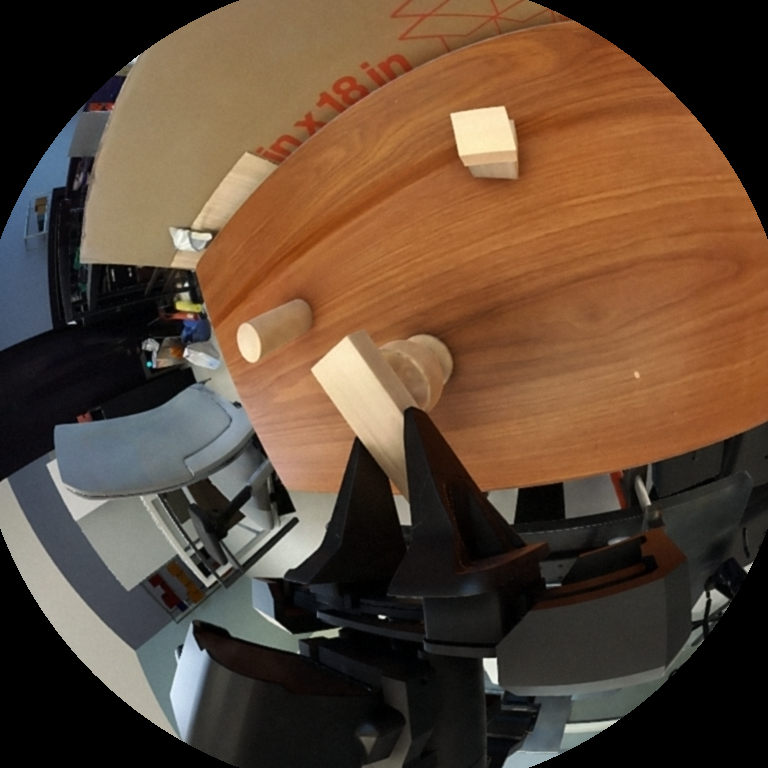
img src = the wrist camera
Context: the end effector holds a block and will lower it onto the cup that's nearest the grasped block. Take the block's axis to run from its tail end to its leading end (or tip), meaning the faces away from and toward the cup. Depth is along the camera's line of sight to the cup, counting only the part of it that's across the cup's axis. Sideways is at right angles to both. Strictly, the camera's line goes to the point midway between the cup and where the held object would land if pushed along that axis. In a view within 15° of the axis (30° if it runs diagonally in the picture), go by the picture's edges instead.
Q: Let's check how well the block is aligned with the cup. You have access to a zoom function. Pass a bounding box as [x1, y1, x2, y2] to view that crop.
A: [250, 340, 510, 600]
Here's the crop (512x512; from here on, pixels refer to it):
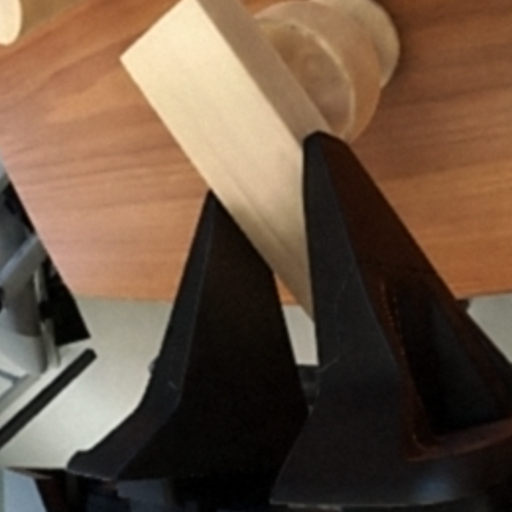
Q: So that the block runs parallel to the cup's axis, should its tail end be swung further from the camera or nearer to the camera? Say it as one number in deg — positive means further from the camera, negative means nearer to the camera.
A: -1
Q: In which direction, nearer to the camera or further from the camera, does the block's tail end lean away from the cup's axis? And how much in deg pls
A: 1° further
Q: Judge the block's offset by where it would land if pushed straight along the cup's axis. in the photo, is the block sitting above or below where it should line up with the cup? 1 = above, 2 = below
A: 2
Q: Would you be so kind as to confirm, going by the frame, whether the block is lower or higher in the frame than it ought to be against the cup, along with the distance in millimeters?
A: Lower, 14 mm
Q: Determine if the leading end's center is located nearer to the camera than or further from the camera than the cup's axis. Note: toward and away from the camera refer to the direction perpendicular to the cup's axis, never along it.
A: Nearer
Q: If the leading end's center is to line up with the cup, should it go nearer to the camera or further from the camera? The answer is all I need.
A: Further
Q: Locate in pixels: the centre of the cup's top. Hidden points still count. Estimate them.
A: (276, 99)
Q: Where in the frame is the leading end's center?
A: (293, 159)
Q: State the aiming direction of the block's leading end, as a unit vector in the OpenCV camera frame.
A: [0.46, -0.36, 0.81]
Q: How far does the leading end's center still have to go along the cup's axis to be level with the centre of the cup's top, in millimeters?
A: 19 mm
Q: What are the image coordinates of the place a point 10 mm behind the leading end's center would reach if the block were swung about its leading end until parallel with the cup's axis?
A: (275, 179)
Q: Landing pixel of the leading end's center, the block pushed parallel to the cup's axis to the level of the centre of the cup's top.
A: (321, 129)
